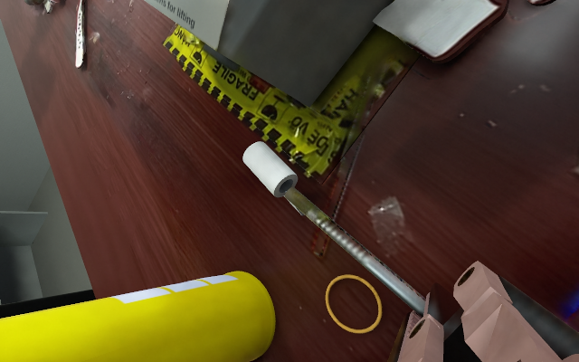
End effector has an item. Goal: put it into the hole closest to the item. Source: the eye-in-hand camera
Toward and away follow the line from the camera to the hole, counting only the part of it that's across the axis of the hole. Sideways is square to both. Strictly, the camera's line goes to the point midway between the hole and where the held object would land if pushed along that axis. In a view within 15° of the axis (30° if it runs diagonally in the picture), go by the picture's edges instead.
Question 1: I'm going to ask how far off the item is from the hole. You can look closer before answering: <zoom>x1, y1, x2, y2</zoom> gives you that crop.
<zoom>240, 140, 340, 240</zoom>
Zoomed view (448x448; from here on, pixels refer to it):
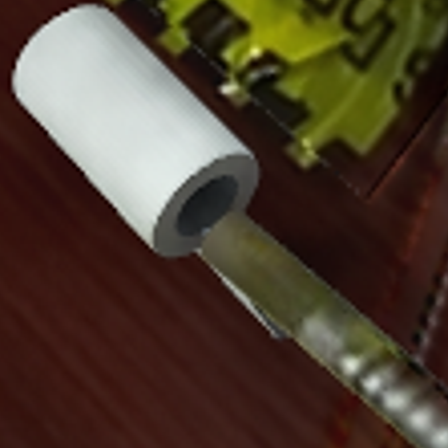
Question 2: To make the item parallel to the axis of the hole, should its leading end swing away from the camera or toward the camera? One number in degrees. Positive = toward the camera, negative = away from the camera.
-5
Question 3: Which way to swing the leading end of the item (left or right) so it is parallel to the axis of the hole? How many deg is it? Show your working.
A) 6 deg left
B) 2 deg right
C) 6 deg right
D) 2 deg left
Leading end at (221, 234)
30 mm back along its center line: (408, 394)
If it were straight, that would be at (386, 410)
The difference has a component of 27.5 px right
At about 8.94 px/mm, that's 27.5 / 8.94 = 3.1 mm
Its tail end leans asin(3.1 / 30) = 6° that way, so its leading end points left
Answer: C
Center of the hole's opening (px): (206, 206)
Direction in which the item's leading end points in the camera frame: [-0.71, -0.59, 0.39]
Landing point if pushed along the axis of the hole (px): (201, 213)
